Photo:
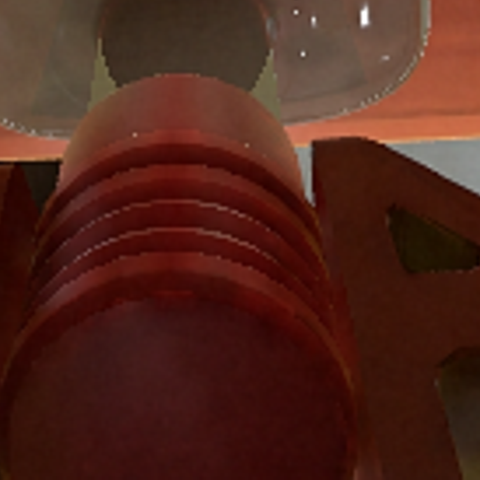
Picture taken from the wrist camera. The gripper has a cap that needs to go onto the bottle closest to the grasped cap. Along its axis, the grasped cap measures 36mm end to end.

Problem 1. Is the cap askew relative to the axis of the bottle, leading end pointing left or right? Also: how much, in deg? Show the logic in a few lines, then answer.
Leading end at [180, 184]
30 mm back along its center line: [176, 387]
If it were straight, that would be at [176, 402]
The difference has a component of 0.4 px left
At about 15.38 px/mm, that's 0.4 / 15.38 = 0.0 mm
Its tail end leans asin(0.0 / 30) = 0° that way
Final answer: 0 degrees
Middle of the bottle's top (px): [183, 167]
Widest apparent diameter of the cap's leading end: 242 px
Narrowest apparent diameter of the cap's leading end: 223 px
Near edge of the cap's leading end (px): [182, 70]
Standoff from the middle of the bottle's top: 3.6 mm
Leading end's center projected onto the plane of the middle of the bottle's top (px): [180, 165]
